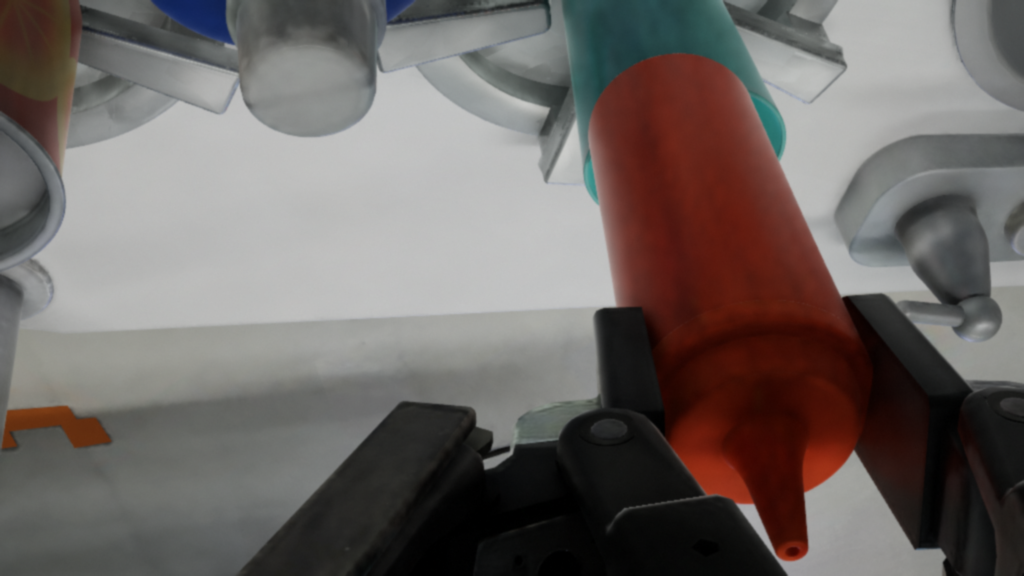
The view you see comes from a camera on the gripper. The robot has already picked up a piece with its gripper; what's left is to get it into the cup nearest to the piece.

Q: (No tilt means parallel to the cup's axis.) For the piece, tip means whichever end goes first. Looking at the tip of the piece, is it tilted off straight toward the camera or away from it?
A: Away
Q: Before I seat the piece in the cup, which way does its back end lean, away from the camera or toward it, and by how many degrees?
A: Toward the camera, by 19 degrees.
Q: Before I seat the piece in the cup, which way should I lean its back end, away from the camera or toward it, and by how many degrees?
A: Away from the camera, by 19 degrees.
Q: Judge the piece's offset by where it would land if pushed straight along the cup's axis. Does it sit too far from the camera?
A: No.
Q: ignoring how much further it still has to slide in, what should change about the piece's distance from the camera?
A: make it farther
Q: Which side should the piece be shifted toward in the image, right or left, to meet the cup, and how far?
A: Right, 0.9 mm
